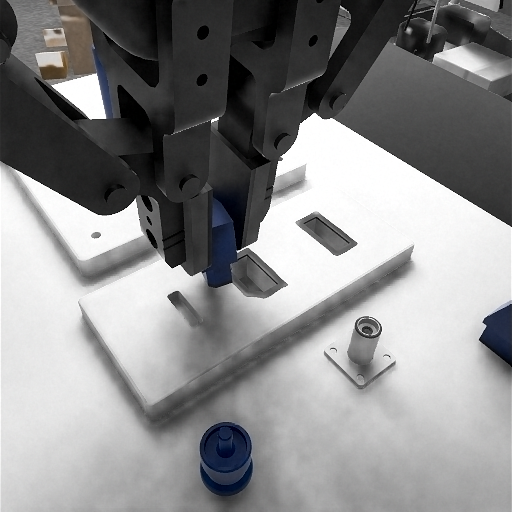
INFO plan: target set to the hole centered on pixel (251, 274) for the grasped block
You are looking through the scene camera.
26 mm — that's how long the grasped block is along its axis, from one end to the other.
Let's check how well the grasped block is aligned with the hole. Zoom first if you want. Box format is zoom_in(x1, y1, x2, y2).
zoom_in(110, 220, 300, 410)
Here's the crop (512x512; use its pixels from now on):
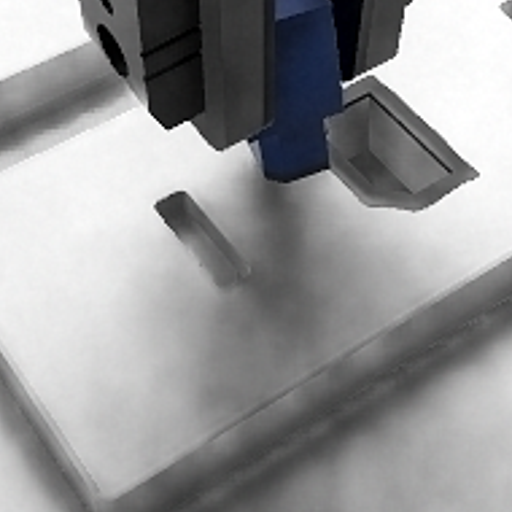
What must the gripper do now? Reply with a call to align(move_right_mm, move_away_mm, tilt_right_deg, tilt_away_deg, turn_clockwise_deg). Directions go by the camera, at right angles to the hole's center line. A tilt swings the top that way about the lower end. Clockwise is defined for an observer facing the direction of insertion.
align(13.1, 3.9, 5, -4, 0)
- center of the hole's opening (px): (380, 145)
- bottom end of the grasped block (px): (279, 138)
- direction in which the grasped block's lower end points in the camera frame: [0.07, 0.76, 0.65]
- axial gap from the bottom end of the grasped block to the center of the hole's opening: 6 mm
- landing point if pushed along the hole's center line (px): (280, 168)
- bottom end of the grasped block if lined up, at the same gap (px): (381, 115)
